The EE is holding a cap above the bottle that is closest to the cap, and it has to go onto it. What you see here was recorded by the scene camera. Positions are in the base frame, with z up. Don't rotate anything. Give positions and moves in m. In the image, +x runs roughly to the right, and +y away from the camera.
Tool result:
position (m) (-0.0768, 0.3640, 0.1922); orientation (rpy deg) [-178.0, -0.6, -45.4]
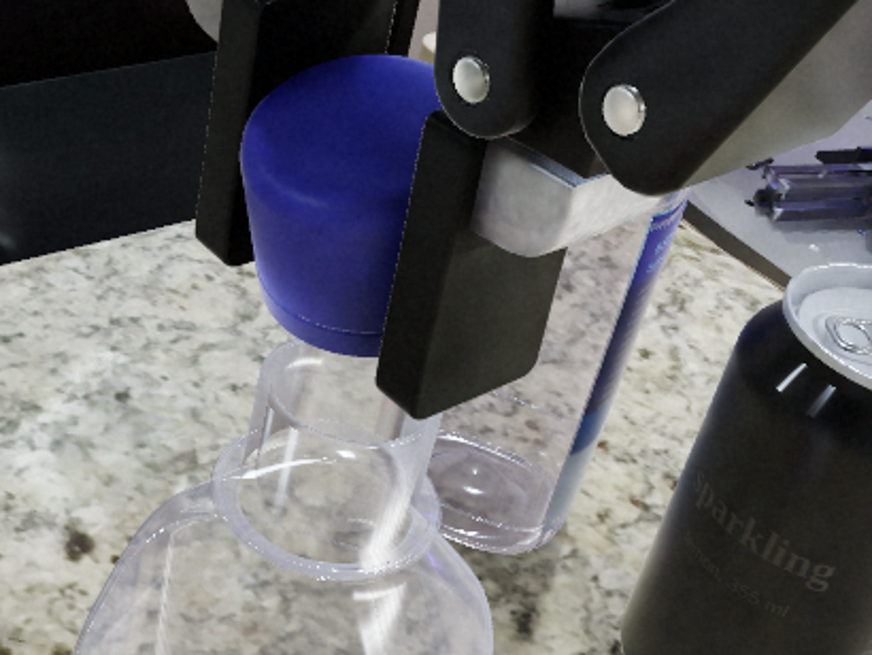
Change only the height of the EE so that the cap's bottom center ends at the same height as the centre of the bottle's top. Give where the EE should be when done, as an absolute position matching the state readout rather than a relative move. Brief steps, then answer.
Now at (-0.0768, 0.3640, 0.1922)
Move by (0.0000, 0.0000, -0.0198)
x: -0.0768 + 0.0000 = -0.0768
y: 0.3640 + 0.0000 = 0.3640
z: 0.1922 - 0.0198 = 0.1724
=> (-0.0768, 0.3640, 0.1724)

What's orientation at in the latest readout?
[-178.0, -0.6, -45.4]

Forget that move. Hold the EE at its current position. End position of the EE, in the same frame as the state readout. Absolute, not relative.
(-0.0768, 0.3640, 0.1922)
